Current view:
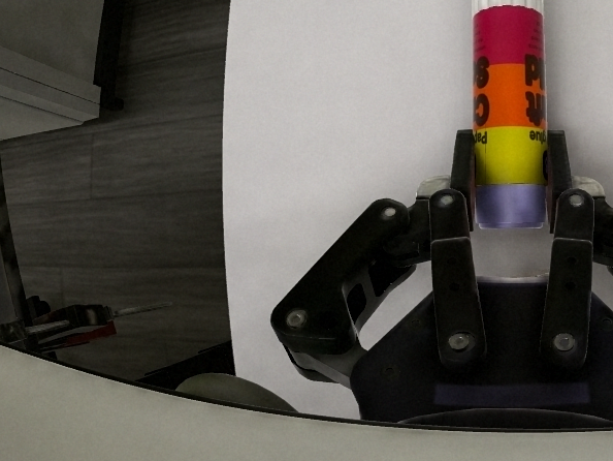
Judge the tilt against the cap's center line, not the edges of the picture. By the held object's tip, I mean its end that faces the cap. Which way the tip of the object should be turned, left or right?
It should be turned to the right.
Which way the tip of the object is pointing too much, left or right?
It points too much to the left.
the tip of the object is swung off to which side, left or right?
left
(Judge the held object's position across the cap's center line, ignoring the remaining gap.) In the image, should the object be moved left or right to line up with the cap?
Right
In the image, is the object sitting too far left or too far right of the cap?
Left
